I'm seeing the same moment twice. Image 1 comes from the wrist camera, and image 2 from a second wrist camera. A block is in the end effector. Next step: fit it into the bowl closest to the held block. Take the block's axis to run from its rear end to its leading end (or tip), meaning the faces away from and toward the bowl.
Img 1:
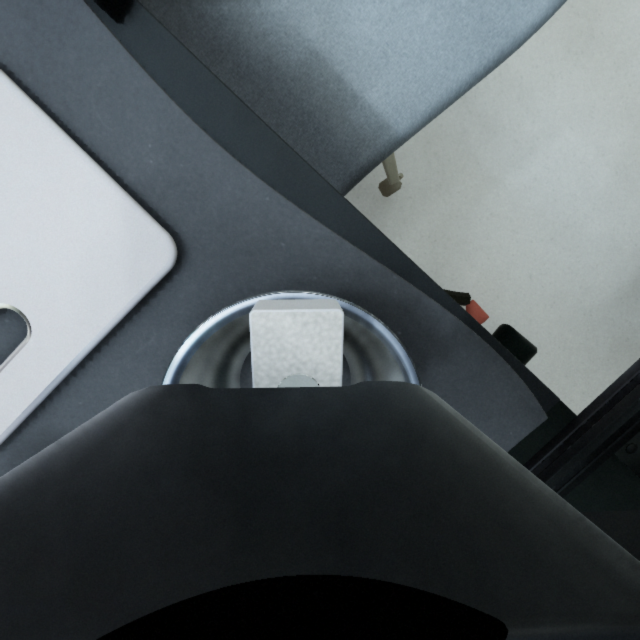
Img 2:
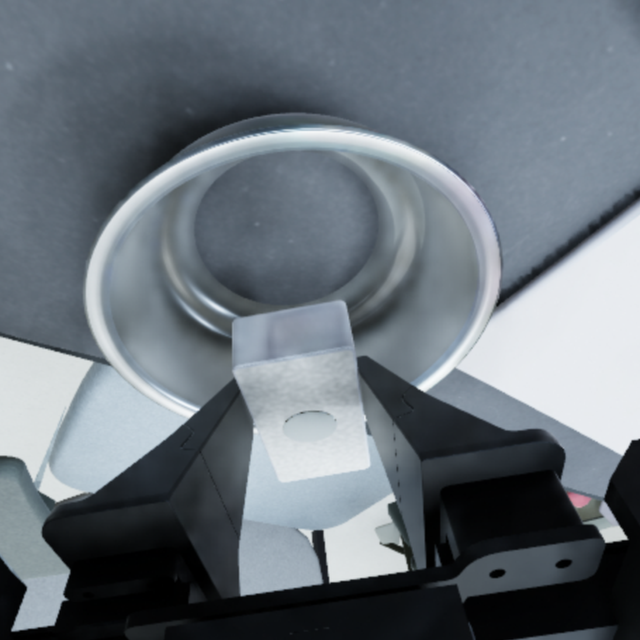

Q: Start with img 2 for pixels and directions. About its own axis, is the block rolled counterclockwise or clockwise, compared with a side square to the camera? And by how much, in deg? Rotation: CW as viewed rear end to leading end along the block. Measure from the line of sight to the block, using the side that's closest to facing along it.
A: counterclockwise, 5.0°
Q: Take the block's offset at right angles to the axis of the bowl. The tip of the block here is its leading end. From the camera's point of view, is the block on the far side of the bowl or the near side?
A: The far side
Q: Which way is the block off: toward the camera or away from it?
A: Away from the camera, 26.6 mm.
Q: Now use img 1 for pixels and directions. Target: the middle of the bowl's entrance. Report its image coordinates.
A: (294, 422)
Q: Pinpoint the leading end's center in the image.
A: (298, 373)
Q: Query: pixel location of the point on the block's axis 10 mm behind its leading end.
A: (297, 383)
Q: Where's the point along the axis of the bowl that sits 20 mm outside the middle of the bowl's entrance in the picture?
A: (293, 448)
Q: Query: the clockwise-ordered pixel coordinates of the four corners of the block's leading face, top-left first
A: (255, 299), (338, 298), (335, 439), (261, 441)
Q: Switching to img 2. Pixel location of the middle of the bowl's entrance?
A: (297, 323)
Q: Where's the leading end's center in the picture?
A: (305, 378)
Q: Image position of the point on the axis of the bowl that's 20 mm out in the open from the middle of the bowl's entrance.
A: (303, 370)
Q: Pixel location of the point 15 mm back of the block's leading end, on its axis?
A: (309, 412)
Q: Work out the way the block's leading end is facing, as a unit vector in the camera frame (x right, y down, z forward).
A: [-0.10, -0.78, 0.62]
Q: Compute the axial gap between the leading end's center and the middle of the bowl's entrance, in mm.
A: 1.7 mm
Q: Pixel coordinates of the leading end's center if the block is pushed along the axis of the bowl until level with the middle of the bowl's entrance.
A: (305, 375)
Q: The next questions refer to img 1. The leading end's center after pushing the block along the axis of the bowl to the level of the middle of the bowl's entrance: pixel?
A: (298, 372)
